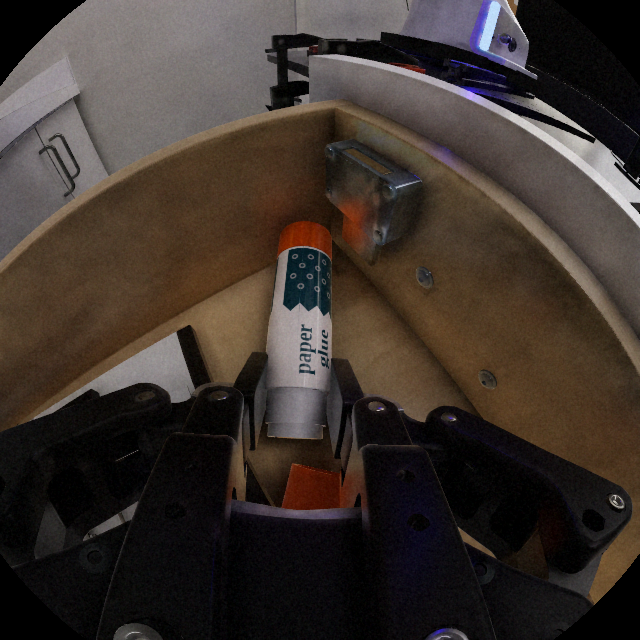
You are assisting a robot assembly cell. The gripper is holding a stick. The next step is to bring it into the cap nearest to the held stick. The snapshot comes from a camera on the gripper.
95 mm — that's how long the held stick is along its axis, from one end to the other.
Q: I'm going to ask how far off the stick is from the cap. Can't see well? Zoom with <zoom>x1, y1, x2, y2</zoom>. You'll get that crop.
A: <zoom>150, 230, 470, 550</zoom>
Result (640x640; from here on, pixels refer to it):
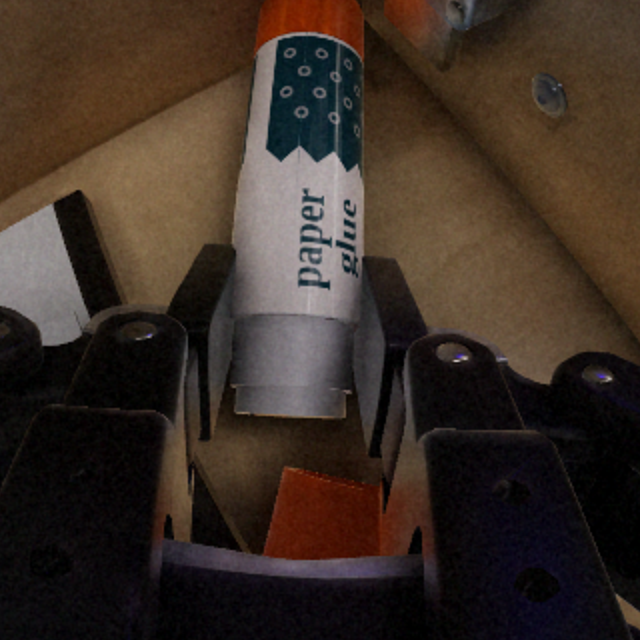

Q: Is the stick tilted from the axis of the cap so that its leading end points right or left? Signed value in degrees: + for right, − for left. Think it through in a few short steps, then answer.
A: Leading end at (290,416)
50 mm back along its center line: (301,175)
If it were straight, that would be at (352,187)
The difference has a component of 50.2 px left
At about 4.61 px/mm, that's 50.2 / 4.61 = 10.9 mm
Its tail end leans asin(10.9 / 50) = 13° that way, so its leading end points right
Answer: 13

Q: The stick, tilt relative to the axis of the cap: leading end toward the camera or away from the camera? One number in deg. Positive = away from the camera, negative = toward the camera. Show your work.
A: If it were straight, the stick would be seen about 93° from end-on
It's seen about 91° from end-on
Its tail end leans 93 - 91 = 2° toward the camera, so its leading end points away from the camera
Answer: 2

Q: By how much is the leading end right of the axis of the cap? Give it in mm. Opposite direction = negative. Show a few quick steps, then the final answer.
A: Leading end at (290,416), cap at (358,484)
Gap along the axis ≈ 9.7 mm
Pushed straight in, it lands at (276,464)
Its miss has a component of 83.9 px left
Scale that way ≈ 5.48 px/mm
Offset = 83.9 / 5.48 = 15.3 mm
Answer: -15.3
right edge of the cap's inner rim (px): (422,497)
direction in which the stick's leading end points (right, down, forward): [-0.02, 0.90, -0.44]
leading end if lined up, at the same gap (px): (370,435)
